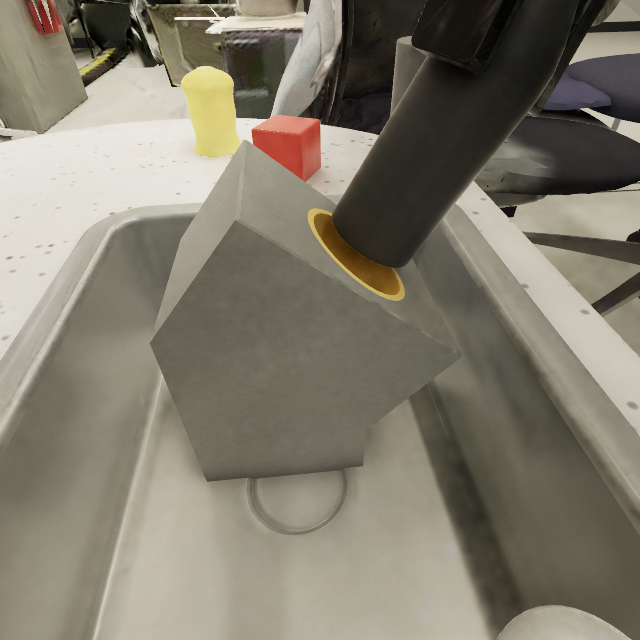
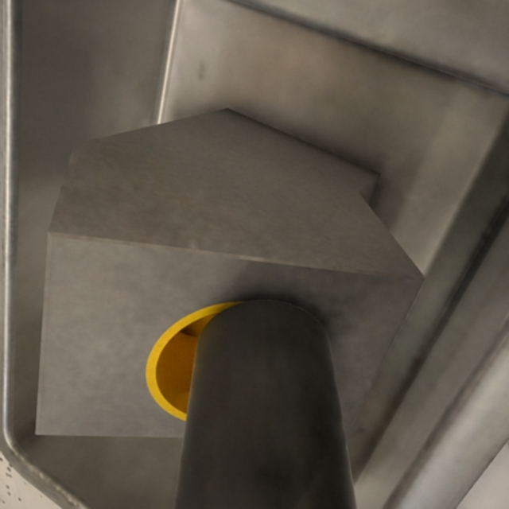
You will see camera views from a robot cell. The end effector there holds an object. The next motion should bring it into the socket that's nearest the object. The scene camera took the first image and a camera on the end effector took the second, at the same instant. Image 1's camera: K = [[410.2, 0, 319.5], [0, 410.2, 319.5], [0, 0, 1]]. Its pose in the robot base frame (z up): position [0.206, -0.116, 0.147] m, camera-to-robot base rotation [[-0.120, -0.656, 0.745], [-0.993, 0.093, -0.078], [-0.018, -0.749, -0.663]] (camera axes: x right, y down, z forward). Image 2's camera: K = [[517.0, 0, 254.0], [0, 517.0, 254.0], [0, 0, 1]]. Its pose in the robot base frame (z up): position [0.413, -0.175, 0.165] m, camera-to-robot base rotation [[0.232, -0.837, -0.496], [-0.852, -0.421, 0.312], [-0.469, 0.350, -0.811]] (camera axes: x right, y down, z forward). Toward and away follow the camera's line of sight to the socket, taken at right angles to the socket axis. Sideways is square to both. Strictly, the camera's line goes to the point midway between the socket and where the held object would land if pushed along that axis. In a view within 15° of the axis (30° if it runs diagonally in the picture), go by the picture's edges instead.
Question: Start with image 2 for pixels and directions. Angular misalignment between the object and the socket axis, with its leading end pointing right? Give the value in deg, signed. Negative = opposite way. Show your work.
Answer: Leading end at (263, 349)
30 mm back along its center line: (264, 459)
If it were straight, that would be at (292, 456)
The difference has a component of 28.3 px left
At about 5.18 px/mm, that's 28.3 / 5.18 = 5.5 mm
Its rear end leans asin(5.5 / 30) = 11° that way, so its leading end points right
Answer: 11
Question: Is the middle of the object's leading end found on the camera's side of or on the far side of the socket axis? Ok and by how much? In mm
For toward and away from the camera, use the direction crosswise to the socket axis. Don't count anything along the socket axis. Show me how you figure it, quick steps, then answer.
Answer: Image 2: leading end at (263, 349), socket at (232, 368)
Image 1: leading end at (369, 239), socket at (358, 252)
Let g be the gap along the axis, d the offset away from image 2's camera, and s the offset to the right in image 2
s ≈ 8.5 mm
In image 2 it looks -2.9 mm out along the axis: 0.72 g + 0.69 d - 0.03 s = -2.9
In image 1 it looks 6.2 mm out along the axis: 0.96 g - 0.18 d + 0.24 s = 6.2
Solving: g = 3.0 mm, d = -7.0 mm
Answer: 7.0 mm to the camera's side
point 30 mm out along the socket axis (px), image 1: (423, 182)
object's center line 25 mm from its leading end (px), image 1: (411, 178)
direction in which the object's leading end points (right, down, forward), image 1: [-0.47, 0.67, 0.58]
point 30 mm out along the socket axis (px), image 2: (253, 474)
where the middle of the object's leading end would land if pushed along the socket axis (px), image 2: (260, 341)
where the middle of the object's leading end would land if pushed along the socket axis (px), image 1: (363, 245)
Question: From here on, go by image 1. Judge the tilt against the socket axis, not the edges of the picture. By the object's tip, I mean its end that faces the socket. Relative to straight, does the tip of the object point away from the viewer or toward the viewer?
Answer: away
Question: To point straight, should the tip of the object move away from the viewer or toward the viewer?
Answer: toward
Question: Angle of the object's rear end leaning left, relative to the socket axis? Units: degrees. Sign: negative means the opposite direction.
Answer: 7
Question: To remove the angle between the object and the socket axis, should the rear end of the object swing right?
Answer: yes
